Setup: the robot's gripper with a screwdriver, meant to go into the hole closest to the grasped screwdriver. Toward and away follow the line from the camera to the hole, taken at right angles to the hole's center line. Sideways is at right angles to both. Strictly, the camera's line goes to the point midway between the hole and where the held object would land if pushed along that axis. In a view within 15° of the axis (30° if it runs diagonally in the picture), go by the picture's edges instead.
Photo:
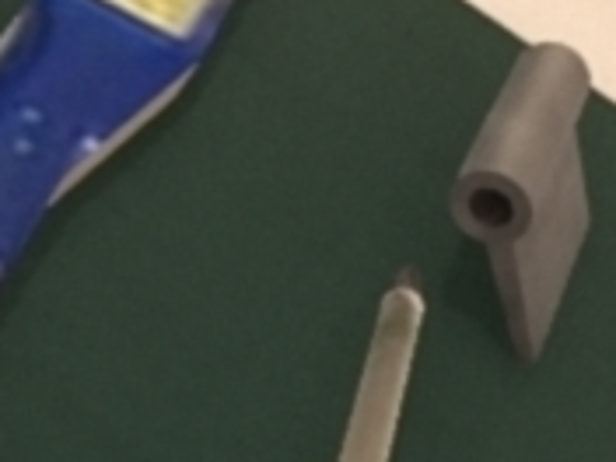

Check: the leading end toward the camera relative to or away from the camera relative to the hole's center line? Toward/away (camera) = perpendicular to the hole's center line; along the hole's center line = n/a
away
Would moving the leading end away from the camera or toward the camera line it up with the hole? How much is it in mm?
4 mm toward
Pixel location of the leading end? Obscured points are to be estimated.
(411, 269)
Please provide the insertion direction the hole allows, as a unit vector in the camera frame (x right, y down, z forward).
[0.24, -0.38, 0.89]
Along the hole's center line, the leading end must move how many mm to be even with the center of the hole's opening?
18 mm
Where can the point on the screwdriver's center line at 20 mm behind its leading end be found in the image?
(394, 343)
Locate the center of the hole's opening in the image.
(490, 207)
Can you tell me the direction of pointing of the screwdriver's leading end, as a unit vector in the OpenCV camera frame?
[0.06, -0.33, 0.94]
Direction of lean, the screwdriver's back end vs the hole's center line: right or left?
right
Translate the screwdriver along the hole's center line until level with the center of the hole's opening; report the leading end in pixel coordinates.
(444, 206)
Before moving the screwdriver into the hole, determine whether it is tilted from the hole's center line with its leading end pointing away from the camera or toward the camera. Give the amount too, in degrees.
8° away
